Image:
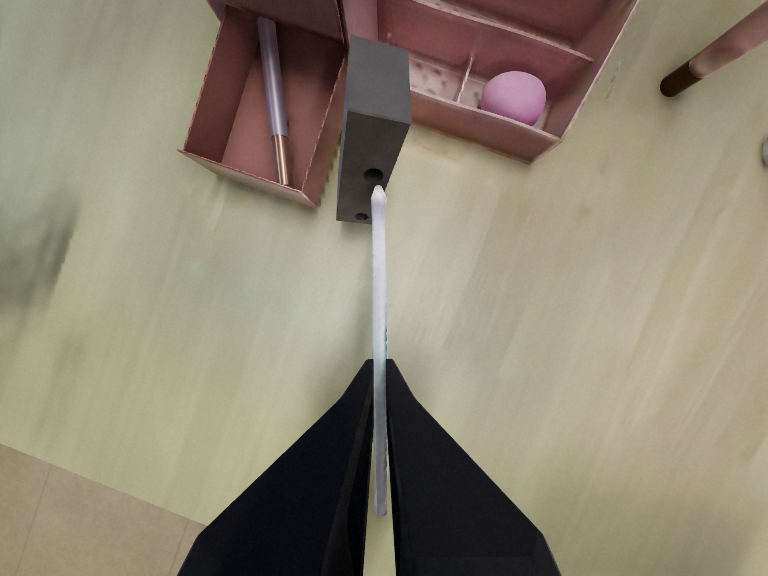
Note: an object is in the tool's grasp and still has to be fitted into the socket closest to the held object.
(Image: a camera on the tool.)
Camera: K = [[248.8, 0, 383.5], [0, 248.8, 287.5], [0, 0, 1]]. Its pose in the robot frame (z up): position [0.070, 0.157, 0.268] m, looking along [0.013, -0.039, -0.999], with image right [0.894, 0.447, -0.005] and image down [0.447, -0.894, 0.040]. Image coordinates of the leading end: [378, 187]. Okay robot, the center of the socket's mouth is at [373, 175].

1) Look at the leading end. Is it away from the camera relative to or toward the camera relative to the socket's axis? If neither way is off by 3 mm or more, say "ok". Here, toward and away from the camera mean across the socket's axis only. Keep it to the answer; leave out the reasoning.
Away

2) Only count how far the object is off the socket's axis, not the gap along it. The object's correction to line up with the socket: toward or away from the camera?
Toward

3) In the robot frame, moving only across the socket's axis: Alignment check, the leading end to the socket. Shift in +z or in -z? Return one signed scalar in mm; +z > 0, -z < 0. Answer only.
+7

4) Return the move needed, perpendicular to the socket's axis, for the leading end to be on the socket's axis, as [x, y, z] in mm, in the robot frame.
[-3.0, 0.7, 6.6]

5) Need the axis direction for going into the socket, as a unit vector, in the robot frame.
[-0.44, 0.85, -0.29]

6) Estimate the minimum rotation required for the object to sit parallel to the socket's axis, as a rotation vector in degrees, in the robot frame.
[4, 2, 0]

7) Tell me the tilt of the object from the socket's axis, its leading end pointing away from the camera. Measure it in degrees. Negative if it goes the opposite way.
+4
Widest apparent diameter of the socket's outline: 20 px
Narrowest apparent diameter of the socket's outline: 14 px
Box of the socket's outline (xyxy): [363, 168, 383, 182]
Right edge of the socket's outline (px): [383, 175]
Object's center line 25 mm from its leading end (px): [378, 226]
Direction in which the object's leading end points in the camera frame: [-0.01, -0.95, 0.32]
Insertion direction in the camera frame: [-0.01, -0.97, 0.25]
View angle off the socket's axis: 51°
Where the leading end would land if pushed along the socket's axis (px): [378, 183]
